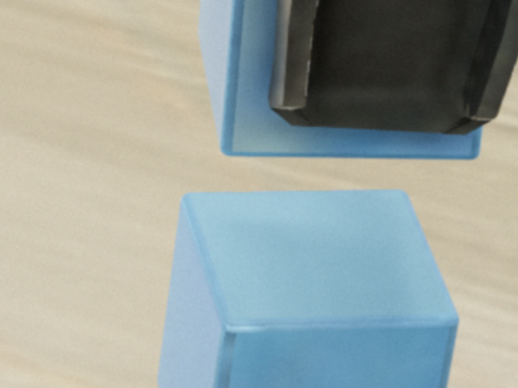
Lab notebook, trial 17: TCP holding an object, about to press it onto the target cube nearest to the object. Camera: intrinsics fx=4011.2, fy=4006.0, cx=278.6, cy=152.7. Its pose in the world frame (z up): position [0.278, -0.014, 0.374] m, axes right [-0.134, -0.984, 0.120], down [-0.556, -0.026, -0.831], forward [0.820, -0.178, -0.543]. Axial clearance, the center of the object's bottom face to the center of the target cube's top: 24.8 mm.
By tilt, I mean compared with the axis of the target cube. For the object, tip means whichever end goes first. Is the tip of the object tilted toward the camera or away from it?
toward

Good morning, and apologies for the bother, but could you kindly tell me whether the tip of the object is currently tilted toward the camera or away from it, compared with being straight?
Toward

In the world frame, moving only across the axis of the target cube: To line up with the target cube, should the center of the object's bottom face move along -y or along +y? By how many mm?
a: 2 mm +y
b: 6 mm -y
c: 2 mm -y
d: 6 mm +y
c

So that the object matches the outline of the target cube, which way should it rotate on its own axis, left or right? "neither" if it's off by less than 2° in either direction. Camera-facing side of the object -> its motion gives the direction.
Right

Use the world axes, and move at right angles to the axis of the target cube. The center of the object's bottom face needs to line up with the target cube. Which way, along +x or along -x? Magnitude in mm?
+x, 4 mm

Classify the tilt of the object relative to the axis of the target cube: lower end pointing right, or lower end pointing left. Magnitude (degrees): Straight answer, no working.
Right, 2.8°

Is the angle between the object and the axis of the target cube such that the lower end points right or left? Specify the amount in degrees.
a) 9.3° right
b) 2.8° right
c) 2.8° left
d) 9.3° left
b

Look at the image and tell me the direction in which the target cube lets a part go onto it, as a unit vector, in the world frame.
[0.00, 0.00, -1.00]

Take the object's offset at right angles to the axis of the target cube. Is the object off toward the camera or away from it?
toward

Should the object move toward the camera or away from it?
away

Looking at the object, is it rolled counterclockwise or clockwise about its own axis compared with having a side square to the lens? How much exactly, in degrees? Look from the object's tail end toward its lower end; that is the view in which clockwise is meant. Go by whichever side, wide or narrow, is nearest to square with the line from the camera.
Counterclockwise, 9.3°
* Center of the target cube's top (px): x=318, y=252
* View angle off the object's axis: 60.8°
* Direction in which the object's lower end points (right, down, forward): [-0.08, 0.86, 0.50]
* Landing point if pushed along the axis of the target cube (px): x=308, y=269
